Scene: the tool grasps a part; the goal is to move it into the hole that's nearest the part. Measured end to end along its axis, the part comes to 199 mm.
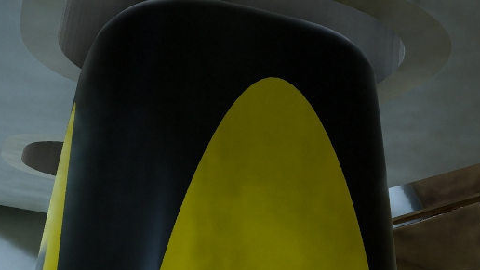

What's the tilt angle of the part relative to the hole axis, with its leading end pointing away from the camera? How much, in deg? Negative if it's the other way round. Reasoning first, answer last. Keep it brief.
Leading end at [223, 49]
10 mm back along its center line: [215, 165]
If it were straight, that would be at [207, 165]
The difference has a component of 1.1 px nearer to the camera
At about 3.12 px/mm, that's 1.1 / 3.12 = 0.4 mm
Its rear end leans asin(0.4 / 10) = 2° that way, so its leading end points further from the camera
So: 2

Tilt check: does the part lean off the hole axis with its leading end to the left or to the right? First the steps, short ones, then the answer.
Leading end at [223, 49]
10 mm back along its center line: [215, 165]
If it were straight, that would be at [207, 165]
The difference has a component of 8.5 px to the right
At about 12.79 px/mm, that's 8.5 / 12.79 = 0.7 mm
Its rear end leans asin(0.7 / 10) = 4° that way, so its leading end points to the left
So: left

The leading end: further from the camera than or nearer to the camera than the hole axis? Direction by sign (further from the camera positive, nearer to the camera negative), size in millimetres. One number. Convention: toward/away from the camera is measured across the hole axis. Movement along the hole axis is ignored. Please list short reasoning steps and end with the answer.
Leading end at [223, 49], hole at [222, 56]
Gap along the axis ≈ 0.2 mm
Pushed straight in, it lands at [223, 46]
Its miss has a component of 10.1 px nearer to the camera
Scale that way ≈ 4.93 px/mm
Offset = 10.1 / 4.93 = 2.0 mm
So: -2.0
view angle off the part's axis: 64°
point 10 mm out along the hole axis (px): [206, 169]
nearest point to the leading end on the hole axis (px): [221, 58]
